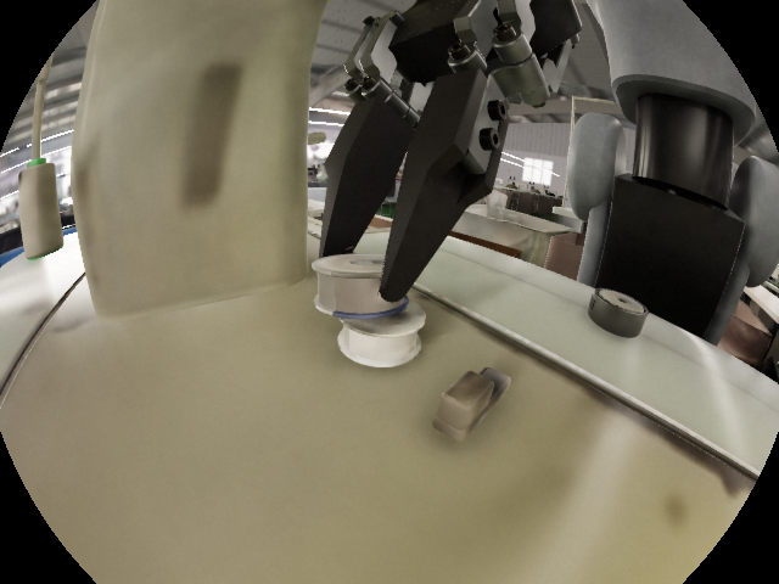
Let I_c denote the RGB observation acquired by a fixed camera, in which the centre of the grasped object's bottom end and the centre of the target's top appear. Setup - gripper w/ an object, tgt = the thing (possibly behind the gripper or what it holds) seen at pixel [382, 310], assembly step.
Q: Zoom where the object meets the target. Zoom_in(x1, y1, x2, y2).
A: zoom_in(240, 180, 500, 440)
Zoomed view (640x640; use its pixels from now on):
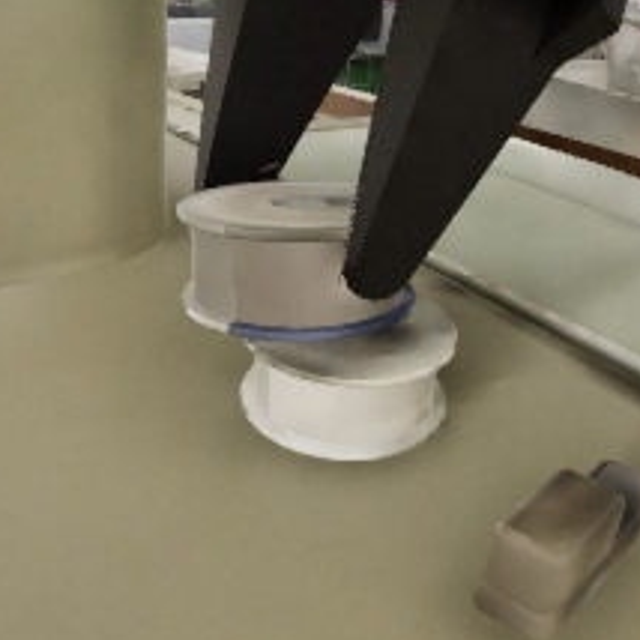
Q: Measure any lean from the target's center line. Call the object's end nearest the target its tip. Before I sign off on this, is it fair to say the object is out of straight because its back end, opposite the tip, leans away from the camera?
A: Yes
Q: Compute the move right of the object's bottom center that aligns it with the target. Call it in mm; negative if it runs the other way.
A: 6.0
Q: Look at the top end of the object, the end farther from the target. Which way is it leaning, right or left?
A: Left
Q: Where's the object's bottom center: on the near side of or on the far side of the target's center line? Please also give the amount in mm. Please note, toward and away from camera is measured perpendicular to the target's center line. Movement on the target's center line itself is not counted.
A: Near side, 3.4 mm
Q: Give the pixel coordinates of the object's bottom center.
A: [298, 297]
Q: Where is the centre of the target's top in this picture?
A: [349, 321]
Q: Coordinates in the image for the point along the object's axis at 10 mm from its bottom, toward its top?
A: [298, 208]
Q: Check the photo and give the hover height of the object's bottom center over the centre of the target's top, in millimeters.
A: 4.3 mm
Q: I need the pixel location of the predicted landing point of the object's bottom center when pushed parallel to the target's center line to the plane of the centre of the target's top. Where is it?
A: [297, 332]
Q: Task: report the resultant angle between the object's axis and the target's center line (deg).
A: 6 degrees
